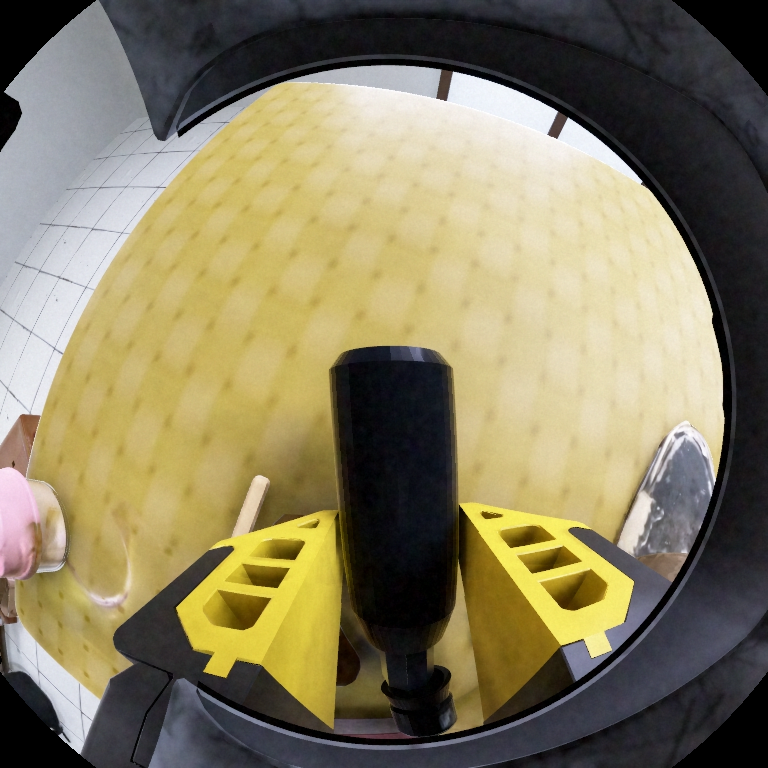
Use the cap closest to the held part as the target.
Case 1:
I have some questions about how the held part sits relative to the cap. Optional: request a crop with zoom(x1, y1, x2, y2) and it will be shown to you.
zoom(320, 530, 540, 750)
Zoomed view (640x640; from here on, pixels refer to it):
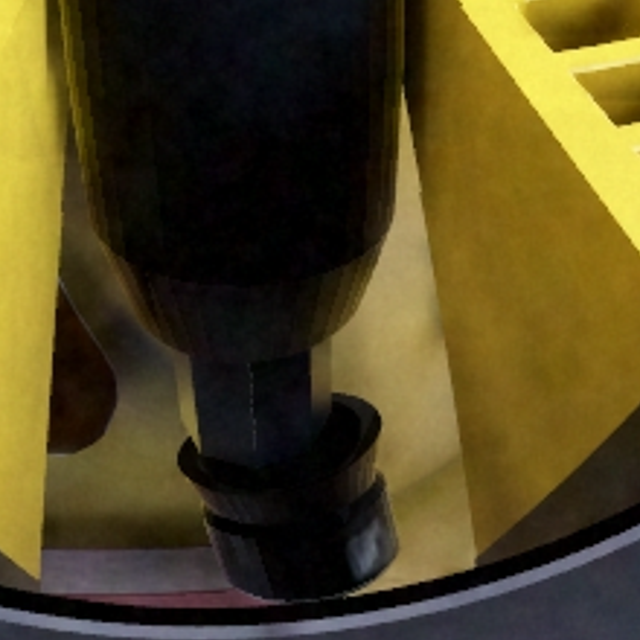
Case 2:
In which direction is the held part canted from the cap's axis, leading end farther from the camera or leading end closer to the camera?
farther
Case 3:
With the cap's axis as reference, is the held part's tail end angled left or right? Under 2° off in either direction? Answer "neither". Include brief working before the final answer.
Leading end at (255, 417)
50 mm back along its center line: (242, 114)
If it were straight, that would be at (174, 83)
The difference has a component of 57.6 px right
At about 8.99 px/mm, that's 57.6 / 8.99 = 6.4 mm
Its tail end leans asin(6.4 / 50) = 7° that way, so its leading end points left
=> right
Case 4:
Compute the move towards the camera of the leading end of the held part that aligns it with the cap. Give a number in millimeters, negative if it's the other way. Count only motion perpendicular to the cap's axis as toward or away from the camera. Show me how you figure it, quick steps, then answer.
Leading end at (255, 417), cap at (280, 441)
Gap along the axis ≈ 3.8 mm
Pushed straight in, it lands at (261, 438)
Its miss has a component of 7.7 px farther from the camera
Scale that way ≈ 4.05 px/mm
Offset = 7.7 / 4.05 = 1.9 mm
=> 1.9
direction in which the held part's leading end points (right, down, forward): [0.06, 1.00, -0.03]
